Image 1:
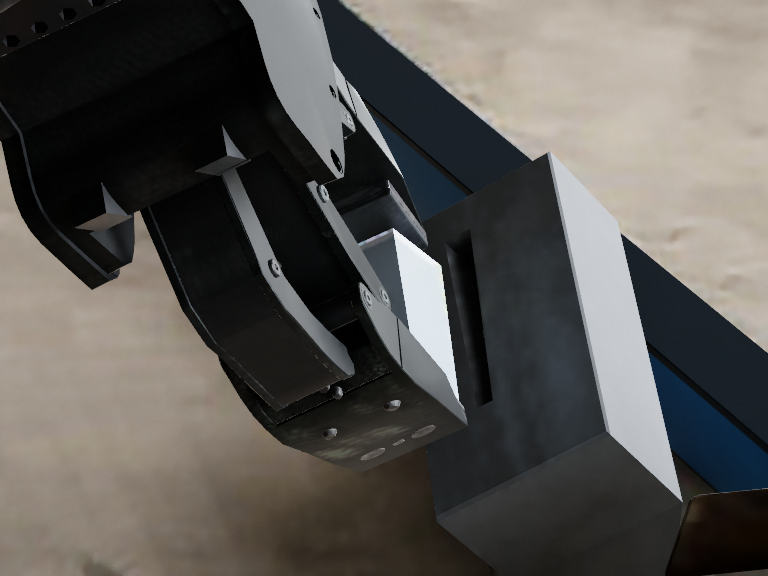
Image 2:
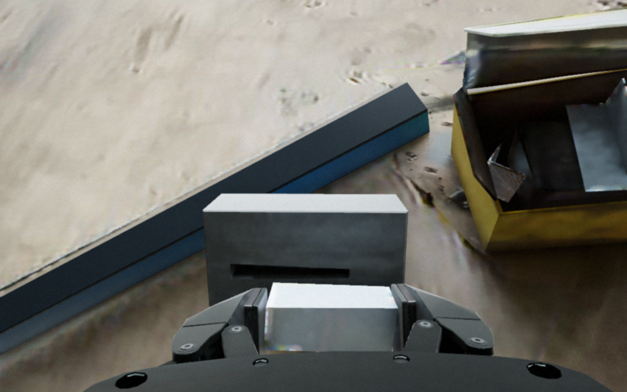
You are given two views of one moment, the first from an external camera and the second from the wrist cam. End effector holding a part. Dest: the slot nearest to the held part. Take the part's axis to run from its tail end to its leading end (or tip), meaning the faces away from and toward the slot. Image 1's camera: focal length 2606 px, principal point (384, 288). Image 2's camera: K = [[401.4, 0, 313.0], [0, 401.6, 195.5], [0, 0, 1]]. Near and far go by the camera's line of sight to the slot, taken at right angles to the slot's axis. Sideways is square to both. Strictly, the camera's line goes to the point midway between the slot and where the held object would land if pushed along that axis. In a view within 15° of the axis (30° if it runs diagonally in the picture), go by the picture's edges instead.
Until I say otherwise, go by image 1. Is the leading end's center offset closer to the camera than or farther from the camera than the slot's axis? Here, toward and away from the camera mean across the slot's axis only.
closer

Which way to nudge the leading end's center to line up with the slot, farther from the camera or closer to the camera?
farther
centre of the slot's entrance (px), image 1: (473, 315)
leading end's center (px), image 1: (450, 342)
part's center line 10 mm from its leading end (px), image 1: (425, 319)
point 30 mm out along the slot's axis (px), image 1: (402, 249)
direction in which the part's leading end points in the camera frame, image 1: [0.57, 0.52, 0.64]
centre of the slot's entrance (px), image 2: (289, 270)
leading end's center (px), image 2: (330, 285)
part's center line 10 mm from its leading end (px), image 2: (330, 296)
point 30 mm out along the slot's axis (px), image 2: (282, 303)
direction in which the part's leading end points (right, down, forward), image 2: [0.05, -0.23, 0.97]
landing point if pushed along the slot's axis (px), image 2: (330, 270)
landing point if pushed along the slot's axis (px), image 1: (484, 373)

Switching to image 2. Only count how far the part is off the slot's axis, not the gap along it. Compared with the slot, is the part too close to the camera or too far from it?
Too close
